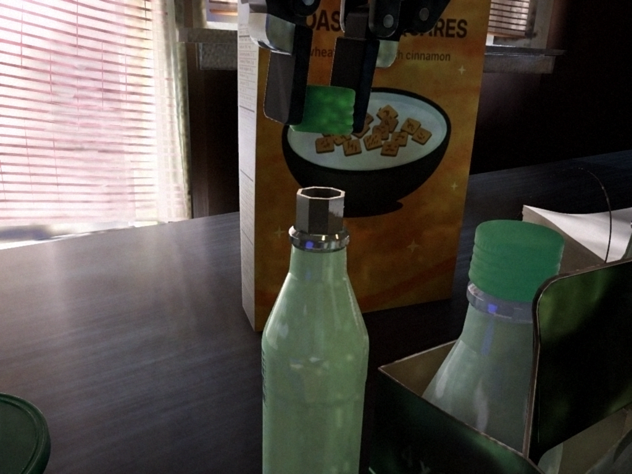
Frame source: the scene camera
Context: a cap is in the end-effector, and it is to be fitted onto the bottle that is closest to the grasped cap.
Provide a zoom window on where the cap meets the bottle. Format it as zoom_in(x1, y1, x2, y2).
zoom_in(230, 30, 420, 220)
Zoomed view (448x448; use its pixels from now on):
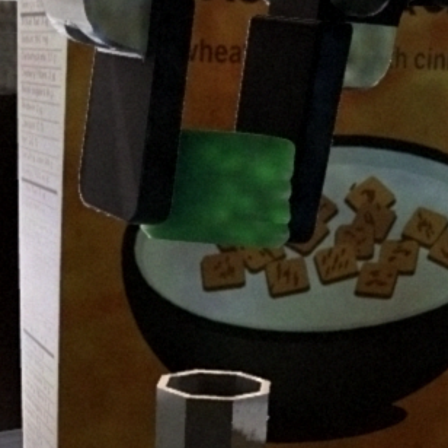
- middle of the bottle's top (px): (214, 384)
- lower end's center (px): (213, 243)
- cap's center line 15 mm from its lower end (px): (220, 154)
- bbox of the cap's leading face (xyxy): [141, 237, 286, 249]
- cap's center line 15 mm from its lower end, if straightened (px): (217, 154)
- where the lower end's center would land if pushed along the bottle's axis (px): (209, 371)
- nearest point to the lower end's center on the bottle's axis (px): (219, 250)
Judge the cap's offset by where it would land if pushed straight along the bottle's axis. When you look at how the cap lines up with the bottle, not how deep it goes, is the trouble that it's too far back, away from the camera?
Yes
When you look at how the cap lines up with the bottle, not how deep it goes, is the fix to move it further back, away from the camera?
No
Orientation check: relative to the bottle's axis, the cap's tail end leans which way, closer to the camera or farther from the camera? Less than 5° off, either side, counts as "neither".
farther
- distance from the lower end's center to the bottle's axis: 8.8 mm
